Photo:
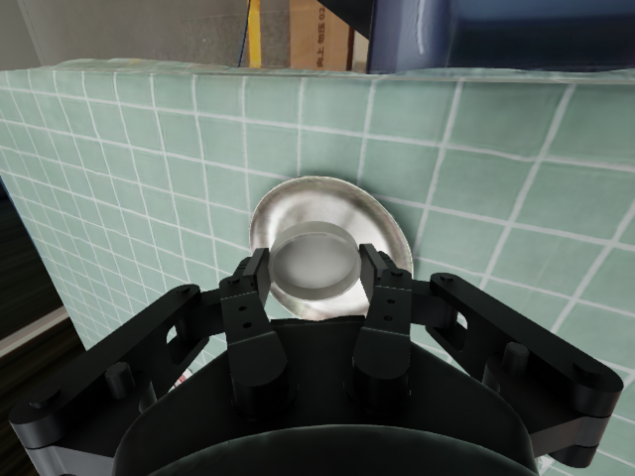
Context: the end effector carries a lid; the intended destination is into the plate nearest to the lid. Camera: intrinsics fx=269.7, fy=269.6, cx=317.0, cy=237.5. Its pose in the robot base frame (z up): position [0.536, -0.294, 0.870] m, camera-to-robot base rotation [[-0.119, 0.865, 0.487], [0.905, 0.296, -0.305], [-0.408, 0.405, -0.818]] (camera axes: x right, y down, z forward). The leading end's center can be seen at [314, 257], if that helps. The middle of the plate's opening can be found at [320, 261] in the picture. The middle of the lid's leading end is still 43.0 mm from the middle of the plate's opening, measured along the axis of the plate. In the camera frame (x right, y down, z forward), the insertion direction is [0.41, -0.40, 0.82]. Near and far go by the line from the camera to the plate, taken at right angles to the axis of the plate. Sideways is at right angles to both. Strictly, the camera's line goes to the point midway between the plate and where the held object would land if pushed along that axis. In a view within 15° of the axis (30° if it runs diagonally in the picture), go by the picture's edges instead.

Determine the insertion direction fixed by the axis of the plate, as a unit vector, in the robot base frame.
[0.00, 0.00, -1.00]
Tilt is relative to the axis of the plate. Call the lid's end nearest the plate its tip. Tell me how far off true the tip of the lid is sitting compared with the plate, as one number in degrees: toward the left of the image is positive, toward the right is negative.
27.7°
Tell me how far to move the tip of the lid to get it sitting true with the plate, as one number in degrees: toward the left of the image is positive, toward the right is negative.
-27.7°
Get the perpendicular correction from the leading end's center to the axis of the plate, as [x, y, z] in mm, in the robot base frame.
[31.3, -10.4, 0.0]
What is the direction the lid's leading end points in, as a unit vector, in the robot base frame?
[-0.11, -0.46, -0.88]
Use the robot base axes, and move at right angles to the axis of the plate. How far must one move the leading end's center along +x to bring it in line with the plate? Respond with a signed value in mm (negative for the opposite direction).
31
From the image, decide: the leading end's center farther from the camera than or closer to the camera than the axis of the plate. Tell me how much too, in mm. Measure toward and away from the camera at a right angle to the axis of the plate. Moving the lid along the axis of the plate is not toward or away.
Closer, 33 mm
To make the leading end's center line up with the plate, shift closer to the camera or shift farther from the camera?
Farther
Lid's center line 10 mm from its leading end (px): [315, 269]
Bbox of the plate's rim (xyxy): [250, 178, 409, 328]
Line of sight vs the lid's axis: 40.5°
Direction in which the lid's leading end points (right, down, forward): [-0.05, -0.59, 0.81]
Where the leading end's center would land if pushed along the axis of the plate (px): [339, 230]
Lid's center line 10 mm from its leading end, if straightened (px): [307, 265]
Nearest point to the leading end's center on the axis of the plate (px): [295, 291]
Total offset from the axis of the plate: 33 mm
